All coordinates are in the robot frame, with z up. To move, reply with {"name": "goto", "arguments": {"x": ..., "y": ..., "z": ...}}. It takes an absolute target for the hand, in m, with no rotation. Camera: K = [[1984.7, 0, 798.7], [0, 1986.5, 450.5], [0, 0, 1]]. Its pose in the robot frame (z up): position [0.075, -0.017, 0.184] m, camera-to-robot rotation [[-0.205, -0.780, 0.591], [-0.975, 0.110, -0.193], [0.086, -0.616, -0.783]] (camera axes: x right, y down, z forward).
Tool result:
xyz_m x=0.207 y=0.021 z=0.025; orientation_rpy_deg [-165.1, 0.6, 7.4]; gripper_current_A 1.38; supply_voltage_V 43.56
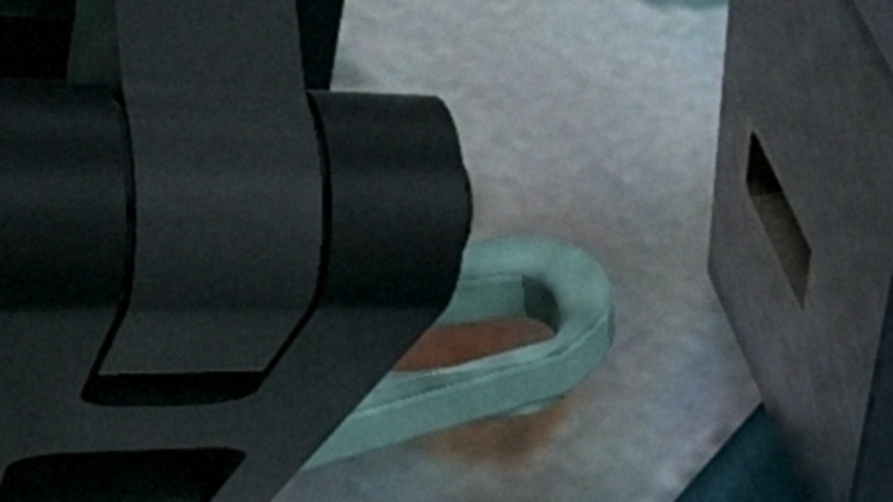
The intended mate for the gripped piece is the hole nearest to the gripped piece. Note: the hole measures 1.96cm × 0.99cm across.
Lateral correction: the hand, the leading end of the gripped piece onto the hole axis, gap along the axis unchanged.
{"name": "goto", "arguments": {"x": 0.210, "y": 0.021, "z": 0.029}}

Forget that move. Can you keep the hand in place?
{"name": "goto", "arguments": {"x": 0.207, "y": 0.021, "z": 0.025}}
